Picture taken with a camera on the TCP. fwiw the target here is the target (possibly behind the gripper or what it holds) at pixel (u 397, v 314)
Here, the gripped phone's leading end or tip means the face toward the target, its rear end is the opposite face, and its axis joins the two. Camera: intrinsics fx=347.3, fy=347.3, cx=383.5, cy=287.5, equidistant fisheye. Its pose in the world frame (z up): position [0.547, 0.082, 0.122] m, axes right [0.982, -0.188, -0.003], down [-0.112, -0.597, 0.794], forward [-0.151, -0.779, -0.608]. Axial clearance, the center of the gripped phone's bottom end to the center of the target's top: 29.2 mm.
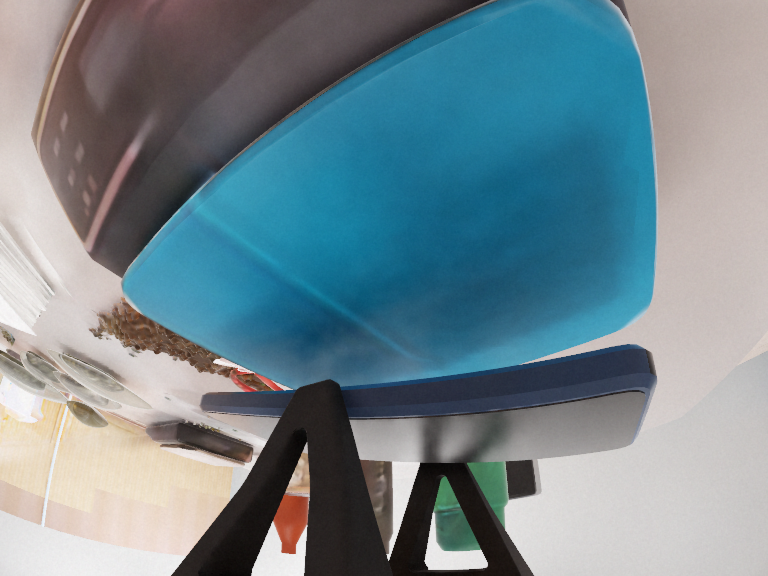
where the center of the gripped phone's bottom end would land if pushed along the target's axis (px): (393, 351)
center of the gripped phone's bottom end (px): (394, 422)
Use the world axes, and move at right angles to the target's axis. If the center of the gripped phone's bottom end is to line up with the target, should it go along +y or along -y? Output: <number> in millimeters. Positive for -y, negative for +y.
-26.9
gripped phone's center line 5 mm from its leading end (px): (392, 435)
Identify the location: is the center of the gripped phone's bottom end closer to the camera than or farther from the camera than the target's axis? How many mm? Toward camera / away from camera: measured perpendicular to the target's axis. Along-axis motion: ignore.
27.5 mm farther
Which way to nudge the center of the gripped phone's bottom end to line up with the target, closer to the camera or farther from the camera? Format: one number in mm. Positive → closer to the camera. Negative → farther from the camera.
27.5
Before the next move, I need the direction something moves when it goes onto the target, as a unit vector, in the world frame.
[0.00, 0.00, -1.00]
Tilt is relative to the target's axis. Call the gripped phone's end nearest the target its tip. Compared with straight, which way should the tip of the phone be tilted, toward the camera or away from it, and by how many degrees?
Away from the camera, 2°
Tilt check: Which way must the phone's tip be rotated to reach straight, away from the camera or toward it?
The tip must be rotated 2° away from the camera.
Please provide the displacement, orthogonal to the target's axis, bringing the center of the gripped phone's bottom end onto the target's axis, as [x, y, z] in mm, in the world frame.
[5.8, 26.9, 0.0]
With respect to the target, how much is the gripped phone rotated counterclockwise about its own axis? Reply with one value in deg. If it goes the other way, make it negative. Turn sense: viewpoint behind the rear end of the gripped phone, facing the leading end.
0
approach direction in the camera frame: [0.00, -0.79, 0.61]
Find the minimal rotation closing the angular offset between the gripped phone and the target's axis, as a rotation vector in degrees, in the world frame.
[0, 8, 0]
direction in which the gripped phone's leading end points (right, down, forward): [0.14, -0.80, 0.58]
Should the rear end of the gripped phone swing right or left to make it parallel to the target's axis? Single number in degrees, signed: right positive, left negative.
8
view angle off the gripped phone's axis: 76°
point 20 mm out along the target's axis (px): (398, 369)
